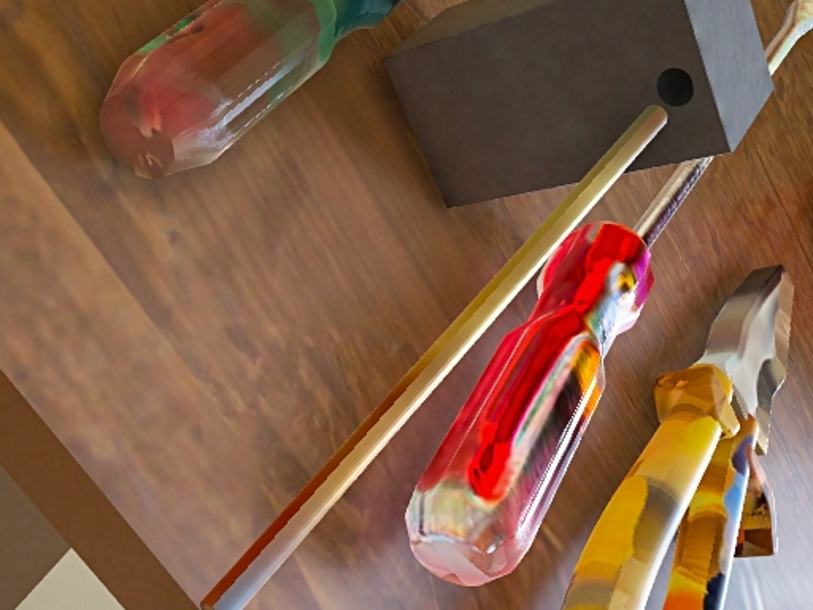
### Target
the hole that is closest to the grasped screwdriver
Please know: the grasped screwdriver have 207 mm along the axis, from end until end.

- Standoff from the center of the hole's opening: 11 mm
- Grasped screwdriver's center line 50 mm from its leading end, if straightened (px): (550, 249)
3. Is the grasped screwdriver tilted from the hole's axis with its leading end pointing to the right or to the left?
Right
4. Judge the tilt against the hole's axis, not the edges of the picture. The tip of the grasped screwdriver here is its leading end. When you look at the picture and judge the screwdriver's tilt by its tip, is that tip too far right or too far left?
The tip is too far right.
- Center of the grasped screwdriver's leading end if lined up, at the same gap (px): (655, 111)
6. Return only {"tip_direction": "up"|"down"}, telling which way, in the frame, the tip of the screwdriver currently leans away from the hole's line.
{"tip_direction": "up"}
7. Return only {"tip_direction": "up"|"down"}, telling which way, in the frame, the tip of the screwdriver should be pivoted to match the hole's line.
{"tip_direction": "down"}
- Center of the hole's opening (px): (675, 87)
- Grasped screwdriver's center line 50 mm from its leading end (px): (519, 250)
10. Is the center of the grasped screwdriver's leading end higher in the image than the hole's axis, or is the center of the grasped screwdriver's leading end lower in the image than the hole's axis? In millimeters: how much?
Lower, 1 mm
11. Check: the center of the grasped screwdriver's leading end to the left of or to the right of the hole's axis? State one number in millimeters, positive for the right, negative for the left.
0
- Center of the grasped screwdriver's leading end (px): (656, 115)
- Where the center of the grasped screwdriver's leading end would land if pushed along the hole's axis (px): (676, 90)
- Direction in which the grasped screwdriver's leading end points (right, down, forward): [0.61, -0.57, 0.55]
